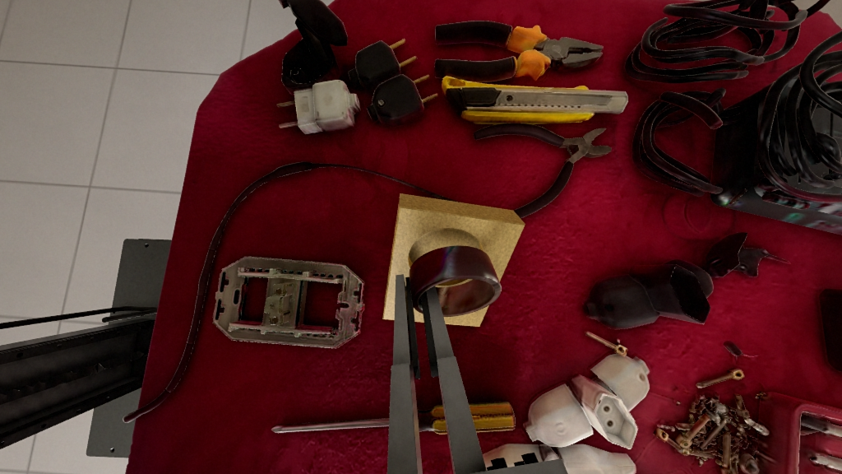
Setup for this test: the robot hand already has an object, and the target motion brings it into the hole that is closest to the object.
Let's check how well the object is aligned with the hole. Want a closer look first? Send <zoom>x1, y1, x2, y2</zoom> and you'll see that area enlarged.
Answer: <zoom>360, 190, 500, 330</zoom>
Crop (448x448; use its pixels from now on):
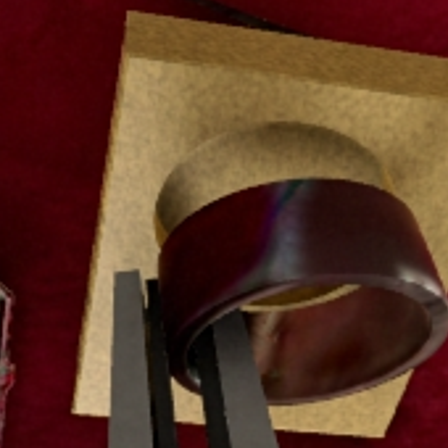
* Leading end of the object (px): (288,257)
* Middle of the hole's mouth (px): (276,221)
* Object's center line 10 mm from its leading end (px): (300,308)
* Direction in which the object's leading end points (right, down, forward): [-0.12, -0.74, 0.66]
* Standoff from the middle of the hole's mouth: 16.7 mm
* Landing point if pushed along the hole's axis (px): (274,200)
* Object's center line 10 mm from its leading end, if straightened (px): (298,297)
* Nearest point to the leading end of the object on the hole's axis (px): (290,278)
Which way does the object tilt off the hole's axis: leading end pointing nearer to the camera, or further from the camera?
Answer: Nearer
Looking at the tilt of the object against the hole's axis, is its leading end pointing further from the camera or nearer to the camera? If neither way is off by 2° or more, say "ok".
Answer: Nearer
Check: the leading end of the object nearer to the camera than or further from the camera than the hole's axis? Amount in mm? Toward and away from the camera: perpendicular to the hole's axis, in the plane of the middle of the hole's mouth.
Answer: Nearer, 4.7 mm
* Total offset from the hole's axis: 4.7 mm
